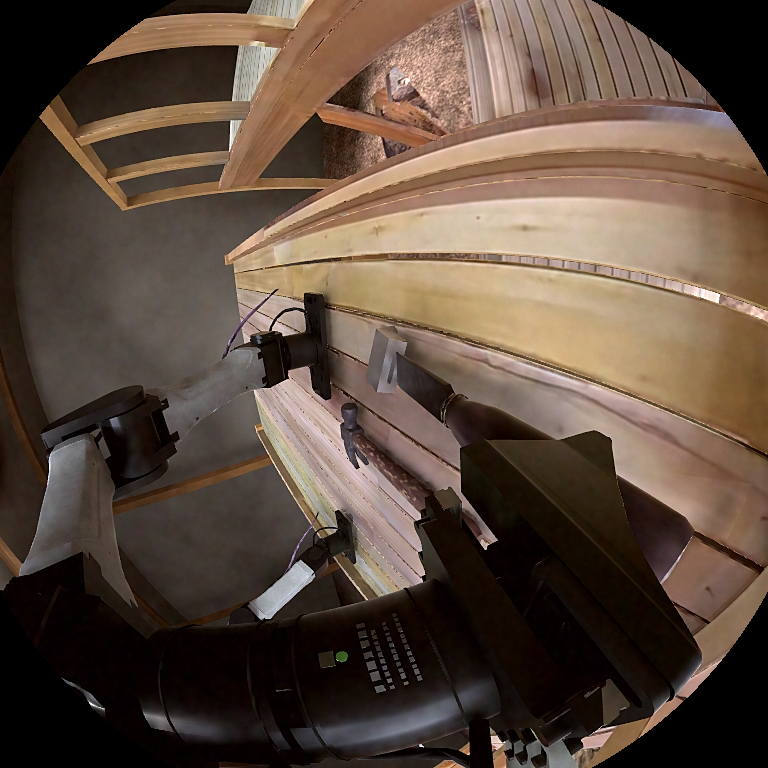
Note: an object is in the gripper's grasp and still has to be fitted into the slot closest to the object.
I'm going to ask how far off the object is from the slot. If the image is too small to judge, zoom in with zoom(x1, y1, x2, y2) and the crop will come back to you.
zoom(370, 310, 500, 440)
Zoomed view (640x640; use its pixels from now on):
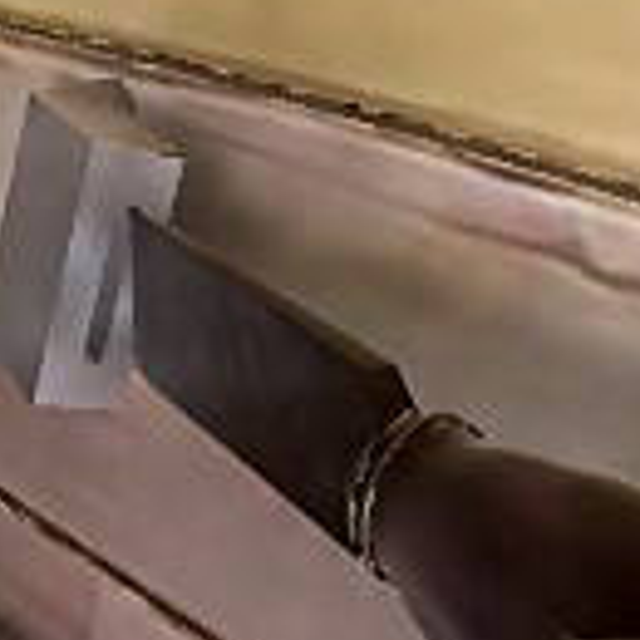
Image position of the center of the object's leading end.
(133, 288)
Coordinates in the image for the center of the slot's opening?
(110, 286)
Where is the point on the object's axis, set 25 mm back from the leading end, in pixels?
(178, 320)
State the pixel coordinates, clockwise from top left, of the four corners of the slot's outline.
(119, 202), (140, 205), (100, 367), (80, 365)
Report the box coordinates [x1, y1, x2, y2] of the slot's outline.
[80, 202, 140, 367]
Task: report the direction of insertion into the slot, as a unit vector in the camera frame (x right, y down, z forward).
[-0.30, -0.38, 0.87]
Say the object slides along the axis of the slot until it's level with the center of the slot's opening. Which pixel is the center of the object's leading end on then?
(128, 283)
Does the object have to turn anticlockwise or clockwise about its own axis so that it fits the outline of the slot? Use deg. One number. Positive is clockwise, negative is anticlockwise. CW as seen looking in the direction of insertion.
14.6
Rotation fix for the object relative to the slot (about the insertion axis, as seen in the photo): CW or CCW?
CW
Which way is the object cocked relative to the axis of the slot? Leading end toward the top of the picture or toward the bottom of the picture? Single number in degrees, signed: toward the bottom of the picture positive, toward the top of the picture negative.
4.3
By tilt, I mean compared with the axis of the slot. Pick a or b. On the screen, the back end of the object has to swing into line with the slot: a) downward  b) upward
a
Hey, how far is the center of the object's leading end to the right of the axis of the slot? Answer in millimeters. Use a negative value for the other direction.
4.3
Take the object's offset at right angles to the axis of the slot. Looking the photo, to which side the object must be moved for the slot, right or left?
Left
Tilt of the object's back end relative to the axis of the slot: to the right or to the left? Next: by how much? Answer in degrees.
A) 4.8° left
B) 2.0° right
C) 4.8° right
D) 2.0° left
B
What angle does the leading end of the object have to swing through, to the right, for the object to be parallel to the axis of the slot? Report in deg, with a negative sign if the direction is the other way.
2.0
